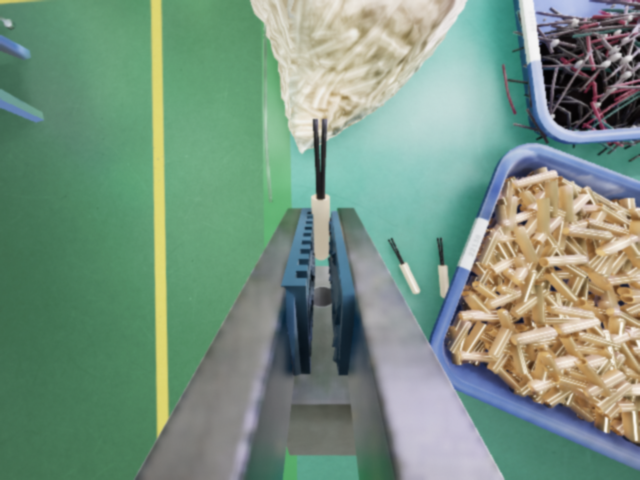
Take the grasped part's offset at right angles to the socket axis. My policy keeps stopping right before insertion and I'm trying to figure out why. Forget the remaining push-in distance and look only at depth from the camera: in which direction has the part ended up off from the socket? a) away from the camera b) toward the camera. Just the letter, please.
b
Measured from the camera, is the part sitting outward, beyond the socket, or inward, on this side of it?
Inward
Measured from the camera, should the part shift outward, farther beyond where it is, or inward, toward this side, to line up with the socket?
Outward
